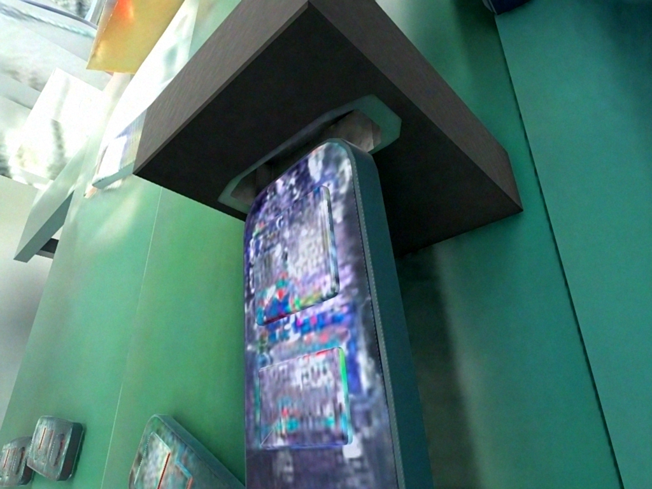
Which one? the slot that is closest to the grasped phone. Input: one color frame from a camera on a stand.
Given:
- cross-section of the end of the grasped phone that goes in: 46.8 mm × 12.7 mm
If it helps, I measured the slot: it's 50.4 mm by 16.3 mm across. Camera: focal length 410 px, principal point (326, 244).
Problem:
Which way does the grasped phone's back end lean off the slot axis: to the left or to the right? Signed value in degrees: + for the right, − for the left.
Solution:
+4

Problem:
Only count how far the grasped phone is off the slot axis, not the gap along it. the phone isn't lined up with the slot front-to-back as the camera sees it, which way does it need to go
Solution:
back, away from the camera

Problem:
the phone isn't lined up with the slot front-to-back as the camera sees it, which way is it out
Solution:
forward, toward the camera

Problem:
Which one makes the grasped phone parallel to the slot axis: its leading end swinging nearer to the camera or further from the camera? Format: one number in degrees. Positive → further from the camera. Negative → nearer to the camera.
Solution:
+3

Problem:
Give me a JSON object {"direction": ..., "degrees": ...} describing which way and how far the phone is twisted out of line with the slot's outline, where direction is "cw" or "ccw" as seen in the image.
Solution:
{"direction": "ccw", "degrees": 6}

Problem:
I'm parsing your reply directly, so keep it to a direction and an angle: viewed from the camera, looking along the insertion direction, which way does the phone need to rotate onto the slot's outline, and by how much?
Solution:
clockwise 6°
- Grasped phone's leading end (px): (300, 172)
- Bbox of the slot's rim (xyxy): [230, 111, 381, 207]
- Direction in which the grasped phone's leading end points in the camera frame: [-0.09, -0.91, 0.40]
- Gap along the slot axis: 2.5 mm
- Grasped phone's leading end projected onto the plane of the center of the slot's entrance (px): (300, 165)
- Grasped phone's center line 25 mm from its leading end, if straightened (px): (299, 257)
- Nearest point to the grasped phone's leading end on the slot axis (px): (299, 174)
